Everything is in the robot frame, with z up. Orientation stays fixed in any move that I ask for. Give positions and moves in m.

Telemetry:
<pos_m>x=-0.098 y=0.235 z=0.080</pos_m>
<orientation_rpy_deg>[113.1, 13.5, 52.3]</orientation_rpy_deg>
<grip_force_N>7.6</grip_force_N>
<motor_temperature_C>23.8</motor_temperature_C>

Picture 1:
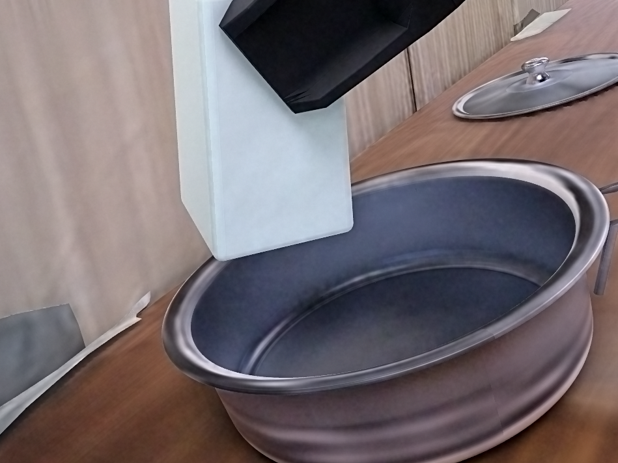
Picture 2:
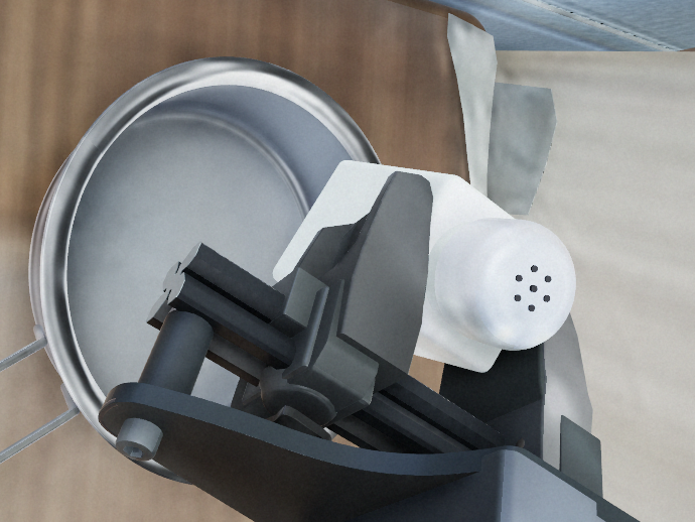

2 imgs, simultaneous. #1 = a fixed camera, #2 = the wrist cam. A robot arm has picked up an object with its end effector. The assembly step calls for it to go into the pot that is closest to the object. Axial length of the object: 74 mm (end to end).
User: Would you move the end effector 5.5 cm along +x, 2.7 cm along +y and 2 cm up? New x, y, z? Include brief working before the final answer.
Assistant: Now at x=-0.098 y=0.235 z=0.080
Move by x=0.055 y=0.027 z=0.020
x: -0.098 + 0.055 = -0.043
y: 0.235 + 0.027 = 0.262
z: 0.080 + 0.020 = 0.100
Answer: x=-0.043 y=0.262 z=0.100
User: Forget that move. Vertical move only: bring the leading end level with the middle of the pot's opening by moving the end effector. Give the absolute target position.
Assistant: x=-0.098 y=0.235 z=0.069
